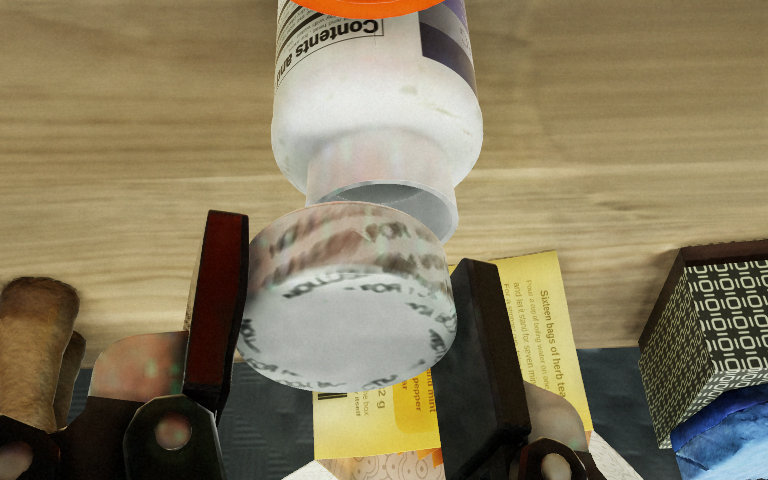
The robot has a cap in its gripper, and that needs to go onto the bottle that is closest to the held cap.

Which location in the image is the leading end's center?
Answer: (345, 266)

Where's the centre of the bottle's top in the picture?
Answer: (381, 226)

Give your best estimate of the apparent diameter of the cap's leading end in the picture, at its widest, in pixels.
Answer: 203 px

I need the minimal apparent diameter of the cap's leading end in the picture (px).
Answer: 126 px

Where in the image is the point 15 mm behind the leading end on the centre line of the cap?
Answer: (347, 332)

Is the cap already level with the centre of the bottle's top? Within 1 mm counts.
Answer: No

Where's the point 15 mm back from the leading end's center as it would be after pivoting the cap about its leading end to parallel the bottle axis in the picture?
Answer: (346, 338)

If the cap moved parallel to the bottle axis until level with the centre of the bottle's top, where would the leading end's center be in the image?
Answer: (344, 220)

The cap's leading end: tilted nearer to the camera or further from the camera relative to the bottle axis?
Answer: Further

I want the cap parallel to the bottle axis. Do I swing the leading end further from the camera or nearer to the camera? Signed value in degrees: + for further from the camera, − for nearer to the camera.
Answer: -9

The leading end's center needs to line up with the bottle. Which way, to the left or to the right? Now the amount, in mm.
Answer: Right, 7 mm

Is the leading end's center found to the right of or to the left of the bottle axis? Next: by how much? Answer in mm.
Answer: Left, 7 mm

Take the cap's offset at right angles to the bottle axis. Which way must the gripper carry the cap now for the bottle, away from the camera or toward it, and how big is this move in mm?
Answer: Away from the camera, 3 mm.

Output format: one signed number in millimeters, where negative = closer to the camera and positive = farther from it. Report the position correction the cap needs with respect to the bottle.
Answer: 3

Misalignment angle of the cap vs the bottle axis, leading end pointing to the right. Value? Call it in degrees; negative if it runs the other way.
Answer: -1
